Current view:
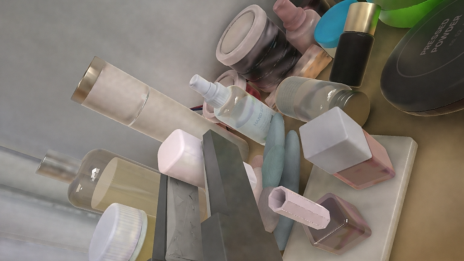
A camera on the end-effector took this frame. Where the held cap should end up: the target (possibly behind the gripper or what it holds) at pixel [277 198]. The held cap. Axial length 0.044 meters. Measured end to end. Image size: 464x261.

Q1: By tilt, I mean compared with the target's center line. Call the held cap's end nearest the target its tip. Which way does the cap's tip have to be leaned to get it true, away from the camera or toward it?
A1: Toward

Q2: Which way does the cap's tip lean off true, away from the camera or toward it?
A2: Away
